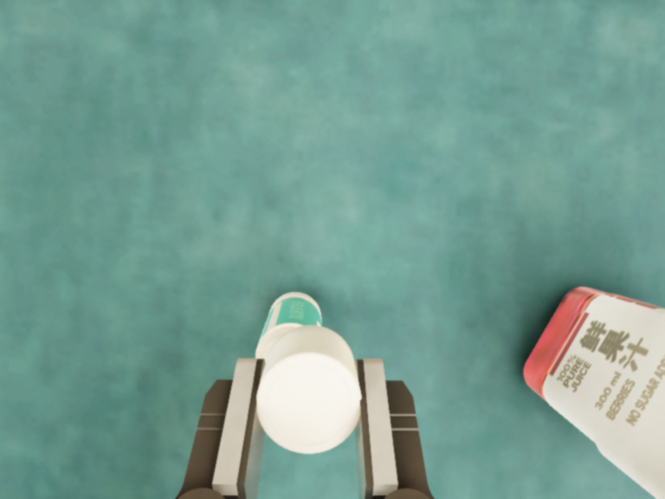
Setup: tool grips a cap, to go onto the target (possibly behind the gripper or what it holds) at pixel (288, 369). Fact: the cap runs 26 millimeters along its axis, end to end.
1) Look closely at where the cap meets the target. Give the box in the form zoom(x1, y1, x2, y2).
zoom(200, 240, 420, 460)
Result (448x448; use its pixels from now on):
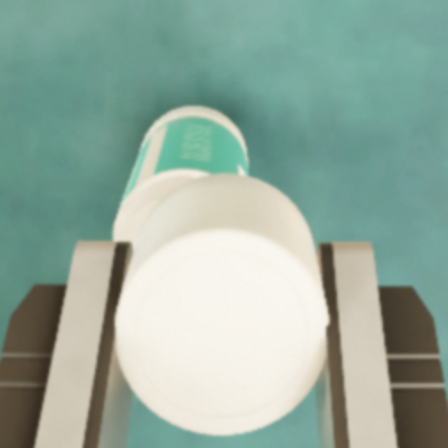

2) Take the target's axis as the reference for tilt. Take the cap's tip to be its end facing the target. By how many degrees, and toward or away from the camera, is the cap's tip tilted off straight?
2.4 degrees, toward the camera.

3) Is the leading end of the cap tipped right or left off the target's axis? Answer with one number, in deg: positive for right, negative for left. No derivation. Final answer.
0.4

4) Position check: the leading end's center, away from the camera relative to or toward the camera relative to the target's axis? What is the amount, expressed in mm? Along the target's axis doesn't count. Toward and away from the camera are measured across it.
toward, 7.8 mm

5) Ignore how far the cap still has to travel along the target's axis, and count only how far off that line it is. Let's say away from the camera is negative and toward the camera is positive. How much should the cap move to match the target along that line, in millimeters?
-7.8 mm

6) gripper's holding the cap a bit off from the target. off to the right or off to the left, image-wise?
to the right

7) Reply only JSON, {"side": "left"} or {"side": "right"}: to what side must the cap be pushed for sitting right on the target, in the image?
{"side": "left"}
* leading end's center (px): [225, 261]
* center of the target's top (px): [180, 263]
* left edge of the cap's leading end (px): [134, 254]
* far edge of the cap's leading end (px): [217, 347]
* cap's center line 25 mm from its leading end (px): [222, 331]

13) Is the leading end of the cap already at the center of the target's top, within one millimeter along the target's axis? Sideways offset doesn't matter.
no
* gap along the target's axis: 23.5 mm
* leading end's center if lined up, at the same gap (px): [173, 312]
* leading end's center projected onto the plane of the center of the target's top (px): [225, 218]
